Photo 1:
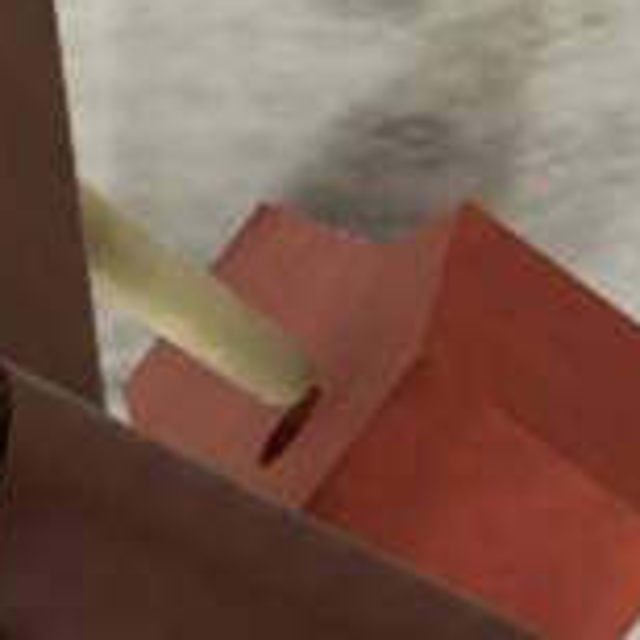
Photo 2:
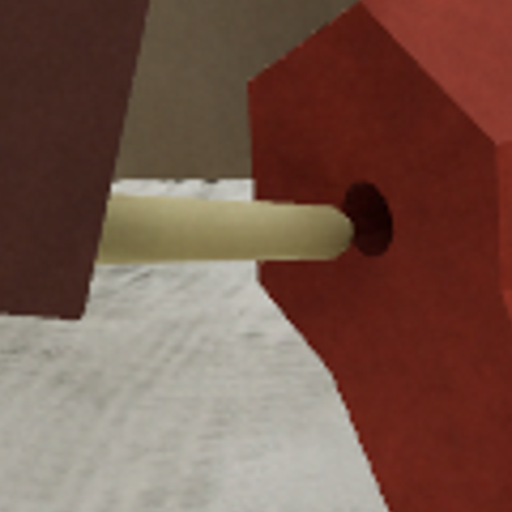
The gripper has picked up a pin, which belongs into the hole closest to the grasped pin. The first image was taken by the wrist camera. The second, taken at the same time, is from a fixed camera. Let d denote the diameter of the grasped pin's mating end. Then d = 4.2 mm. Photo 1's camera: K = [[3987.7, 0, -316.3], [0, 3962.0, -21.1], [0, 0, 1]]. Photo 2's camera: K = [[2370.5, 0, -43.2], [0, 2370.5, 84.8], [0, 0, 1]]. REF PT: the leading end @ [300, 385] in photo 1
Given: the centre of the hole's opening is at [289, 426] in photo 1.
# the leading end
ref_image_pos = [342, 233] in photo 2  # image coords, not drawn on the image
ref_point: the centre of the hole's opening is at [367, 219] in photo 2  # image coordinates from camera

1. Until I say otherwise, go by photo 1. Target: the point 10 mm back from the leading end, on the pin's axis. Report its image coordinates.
[152, 282]

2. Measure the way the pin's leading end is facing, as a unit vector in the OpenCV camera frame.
[0.79, 0.56, 0.25]

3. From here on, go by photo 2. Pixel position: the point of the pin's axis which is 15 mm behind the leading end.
[144, 229]

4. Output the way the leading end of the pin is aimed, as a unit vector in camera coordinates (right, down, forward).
[0.91, 0.04, 0.41]

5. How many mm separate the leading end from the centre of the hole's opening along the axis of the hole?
0.8 mm

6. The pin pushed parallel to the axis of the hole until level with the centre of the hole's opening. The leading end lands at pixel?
[352, 230]

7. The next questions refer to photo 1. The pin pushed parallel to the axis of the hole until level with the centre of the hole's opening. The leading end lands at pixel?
[312, 395]

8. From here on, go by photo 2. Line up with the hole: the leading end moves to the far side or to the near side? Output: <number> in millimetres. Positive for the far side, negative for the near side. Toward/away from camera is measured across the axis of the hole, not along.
-1.9

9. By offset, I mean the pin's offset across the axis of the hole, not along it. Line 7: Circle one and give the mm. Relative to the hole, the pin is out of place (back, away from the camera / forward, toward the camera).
Back, away from the camera, 1.9 mm

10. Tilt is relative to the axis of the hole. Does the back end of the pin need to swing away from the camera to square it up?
No

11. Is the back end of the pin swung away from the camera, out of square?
Yes

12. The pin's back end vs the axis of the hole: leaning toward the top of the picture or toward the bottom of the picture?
up

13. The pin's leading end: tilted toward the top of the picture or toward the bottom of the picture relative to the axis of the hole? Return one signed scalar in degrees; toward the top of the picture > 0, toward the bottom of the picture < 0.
-13
